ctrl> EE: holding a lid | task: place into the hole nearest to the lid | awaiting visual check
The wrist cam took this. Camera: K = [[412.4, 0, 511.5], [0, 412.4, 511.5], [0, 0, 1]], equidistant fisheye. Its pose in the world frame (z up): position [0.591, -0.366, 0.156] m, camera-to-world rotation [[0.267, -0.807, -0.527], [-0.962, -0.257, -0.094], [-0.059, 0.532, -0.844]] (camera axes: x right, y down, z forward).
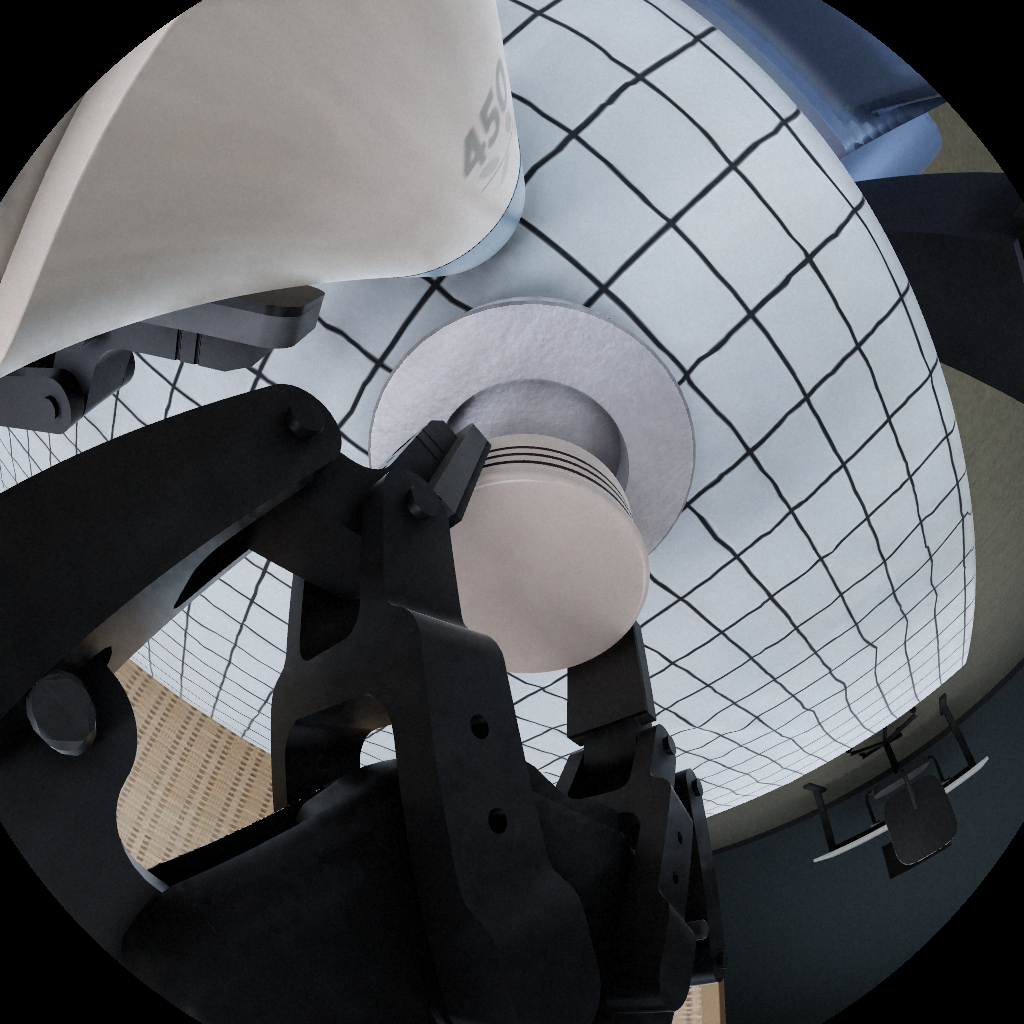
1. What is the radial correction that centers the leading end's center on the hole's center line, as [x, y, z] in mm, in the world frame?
[7.1, 1.2, 0.0]
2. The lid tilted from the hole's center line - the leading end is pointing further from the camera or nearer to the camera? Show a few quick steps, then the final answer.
Leading end at x=525, y=535
20 mm back along its center line: x=523, y=577
If it were straight, that would be at x=523, y=580
The difference has a component of 3.6 px nearer to the camera
At about 2.9 px/mm, that's 3.6 / 2.9 = 1.2 mm
Its tail end leans asin(1.2 / 20) = 3° that way, so its leading end points further from the camera
Answer: Further
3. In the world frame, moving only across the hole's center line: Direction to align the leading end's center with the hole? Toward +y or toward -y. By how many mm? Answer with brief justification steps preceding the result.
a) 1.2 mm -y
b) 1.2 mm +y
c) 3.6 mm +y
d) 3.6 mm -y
Move to the right ≈ 0.6 mm, along [0.25, -0.97, 0.00]
Move further from the camera ≈ -7.1 mm, along [-0.97, -0.25, 0.00]
y: 0.6 × -0.97 + -7.1 × -0.25 = 1.2 mm
Answer: b
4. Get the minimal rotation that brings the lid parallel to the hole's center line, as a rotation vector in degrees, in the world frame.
[1, -3, 0]
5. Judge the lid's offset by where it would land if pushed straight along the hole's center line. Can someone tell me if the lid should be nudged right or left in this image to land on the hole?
It should be nudged right.
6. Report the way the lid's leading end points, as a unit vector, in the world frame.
[-0.06, -0.02, -1.00]
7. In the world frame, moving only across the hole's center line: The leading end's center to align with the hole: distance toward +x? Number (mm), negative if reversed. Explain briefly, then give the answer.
Move to the right ≈ 0.6 mm, along [0.25, -0.97, 0.00]
Move further from the camera ≈ -7.1 mm, along [-0.97, -0.25, 0.00]
x: 0.6 × 0.25 + -7.1 × -0.97 = 7.0 mm
Answer: 7.0
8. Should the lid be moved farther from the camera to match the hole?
No
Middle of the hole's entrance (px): x=530, y=475
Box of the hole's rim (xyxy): [433, 378, 628, 554]
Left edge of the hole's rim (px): x=433, y=471
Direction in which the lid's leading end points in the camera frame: [0.07, -0.48, 0.88]
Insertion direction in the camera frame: [0.06, -0.53, 0.84]
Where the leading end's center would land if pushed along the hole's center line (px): x=528, y=493
